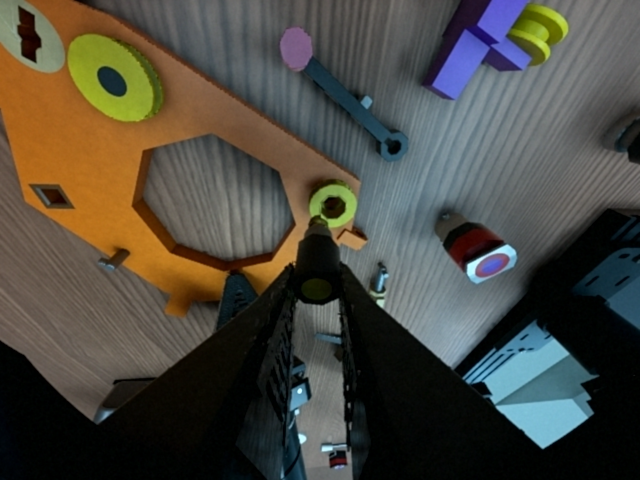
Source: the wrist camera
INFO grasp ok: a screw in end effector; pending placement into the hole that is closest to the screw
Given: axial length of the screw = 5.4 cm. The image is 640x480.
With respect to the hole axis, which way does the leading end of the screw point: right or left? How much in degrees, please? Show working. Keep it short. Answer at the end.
Leading end at (318, 222)
50 mm back along its center line: (316, 283)
If it were straight, that would be at (328, 283)
The difference has a component of 11.3 px left
At about 2.33 px/mm, that's 11.3 / 2.33 = 4.8 mm
Its back end leans asin(4.8 / 50) = 6° that way, so its leading end points right
Answer: Right, 6°
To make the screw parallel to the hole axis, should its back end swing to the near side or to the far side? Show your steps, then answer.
Leading end at (318, 222)
50 mm back along its center line: (316, 283)
If it were straight, that would be at (328, 283)
The difference has a component of 2.8 px to the near side
At about 1.61 px/mm, that's 2.8 / 1.61 = 1.7 mm
Its back end leans asin(1.7 / 50) = 2° that way, so its leading end points to the far side
Answer: Far side
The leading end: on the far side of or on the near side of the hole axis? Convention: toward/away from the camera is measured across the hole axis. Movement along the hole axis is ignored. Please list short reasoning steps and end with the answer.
Leading end at (318, 222), hole at (333, 207)
Gap along the axis ≈ 23.8 mm
Pushed straight in, it lands at (315, 204)
Its miss has a component of 7.6 px to the near side
Scale that way ≈ 1.26 px/mm
Offset = 7.6 / 1.26 = 6.0 mm
Answer: Near side
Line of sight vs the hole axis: 29°
